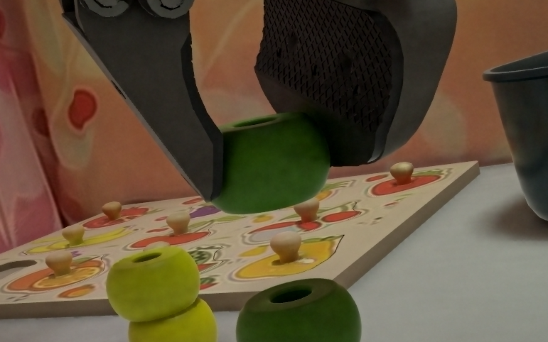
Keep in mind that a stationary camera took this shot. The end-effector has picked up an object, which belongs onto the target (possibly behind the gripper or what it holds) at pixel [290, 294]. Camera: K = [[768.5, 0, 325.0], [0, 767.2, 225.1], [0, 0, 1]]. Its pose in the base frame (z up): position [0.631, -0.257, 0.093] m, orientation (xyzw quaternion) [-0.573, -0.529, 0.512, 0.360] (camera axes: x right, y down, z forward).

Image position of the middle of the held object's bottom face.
(271, 200)
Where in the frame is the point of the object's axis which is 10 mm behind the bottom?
(262, 159)
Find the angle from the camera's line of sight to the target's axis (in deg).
73.1
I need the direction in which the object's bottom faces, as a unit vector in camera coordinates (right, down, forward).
[0.18, 0.95, 0.25]
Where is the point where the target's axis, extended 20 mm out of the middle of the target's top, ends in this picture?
(272, 215)
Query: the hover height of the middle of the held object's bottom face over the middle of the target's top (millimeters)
24
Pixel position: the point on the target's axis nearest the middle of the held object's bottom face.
(268, 200)
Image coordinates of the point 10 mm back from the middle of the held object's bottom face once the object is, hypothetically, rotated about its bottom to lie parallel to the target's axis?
(261, 159)
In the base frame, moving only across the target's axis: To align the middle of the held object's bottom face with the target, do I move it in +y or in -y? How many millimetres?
1 mm -y
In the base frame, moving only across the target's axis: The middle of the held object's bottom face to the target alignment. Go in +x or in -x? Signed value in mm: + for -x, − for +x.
+2
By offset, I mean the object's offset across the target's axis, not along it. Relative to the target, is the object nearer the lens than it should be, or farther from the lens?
Nearer
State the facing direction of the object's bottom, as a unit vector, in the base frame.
[-0.03, -0.03, -1.00]
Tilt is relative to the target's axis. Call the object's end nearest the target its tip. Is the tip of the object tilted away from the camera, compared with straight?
Yes
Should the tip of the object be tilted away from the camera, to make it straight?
No
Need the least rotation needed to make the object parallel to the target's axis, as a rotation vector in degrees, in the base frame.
[2, -2, 0]
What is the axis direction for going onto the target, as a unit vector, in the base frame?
[0.00, 0.00, -1.00]
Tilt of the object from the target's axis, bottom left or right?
Left
